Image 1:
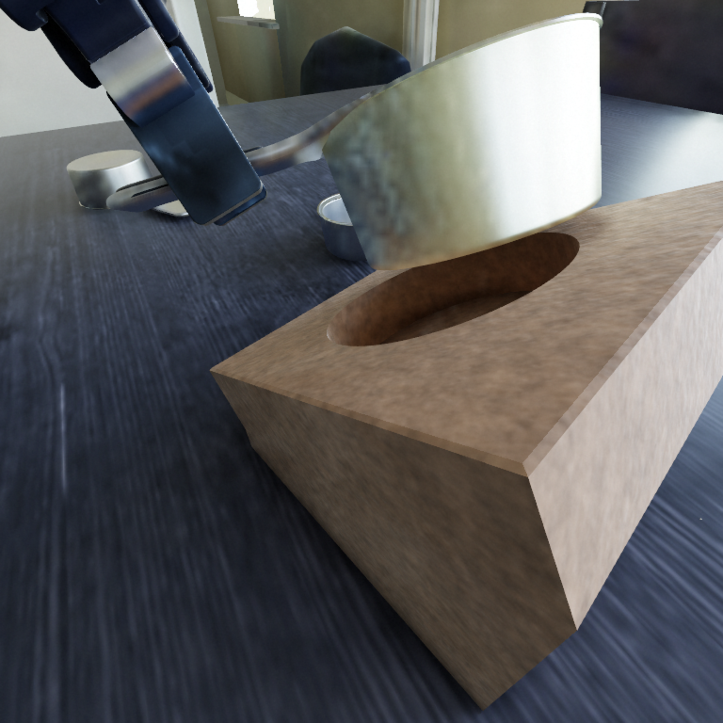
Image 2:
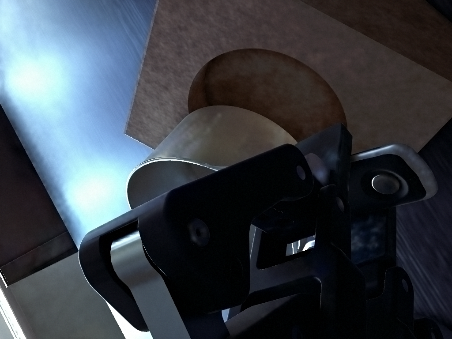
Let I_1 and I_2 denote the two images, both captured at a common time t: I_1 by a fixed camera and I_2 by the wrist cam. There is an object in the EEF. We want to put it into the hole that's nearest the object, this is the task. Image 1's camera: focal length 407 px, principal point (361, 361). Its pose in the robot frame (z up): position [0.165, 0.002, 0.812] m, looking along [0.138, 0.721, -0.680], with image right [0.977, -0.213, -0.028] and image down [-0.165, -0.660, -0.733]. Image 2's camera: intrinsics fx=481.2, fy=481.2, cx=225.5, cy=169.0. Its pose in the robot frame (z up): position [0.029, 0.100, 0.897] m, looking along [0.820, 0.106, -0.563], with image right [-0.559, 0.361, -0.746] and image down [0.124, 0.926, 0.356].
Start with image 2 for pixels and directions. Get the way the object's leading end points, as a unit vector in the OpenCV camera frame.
[0.40, -0.67, 0.62]
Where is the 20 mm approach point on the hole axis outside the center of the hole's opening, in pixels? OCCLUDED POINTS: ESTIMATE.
(250, 148)
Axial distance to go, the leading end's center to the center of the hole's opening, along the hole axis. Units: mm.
8 mm
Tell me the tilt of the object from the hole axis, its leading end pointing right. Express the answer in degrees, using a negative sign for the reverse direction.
+1
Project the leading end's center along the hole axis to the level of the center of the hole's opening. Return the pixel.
(247, 154)
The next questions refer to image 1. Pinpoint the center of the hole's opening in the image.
(440, 283)
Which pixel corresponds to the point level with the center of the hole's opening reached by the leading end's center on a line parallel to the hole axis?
(481, 255)
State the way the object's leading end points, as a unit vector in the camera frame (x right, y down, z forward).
[0.31, 0.89, 0.33]
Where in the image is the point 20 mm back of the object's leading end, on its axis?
(462, 175)
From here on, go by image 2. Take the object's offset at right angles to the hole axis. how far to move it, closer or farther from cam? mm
closer, 24 mm
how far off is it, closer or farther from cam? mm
farther, 24 mm
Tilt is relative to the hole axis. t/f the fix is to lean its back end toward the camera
true
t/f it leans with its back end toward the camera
false
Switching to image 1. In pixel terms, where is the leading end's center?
(475, 234)
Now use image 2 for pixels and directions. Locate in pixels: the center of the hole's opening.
(263, 124)
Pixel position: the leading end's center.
(242, 164)
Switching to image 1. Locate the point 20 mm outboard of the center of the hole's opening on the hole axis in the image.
(420, 225)
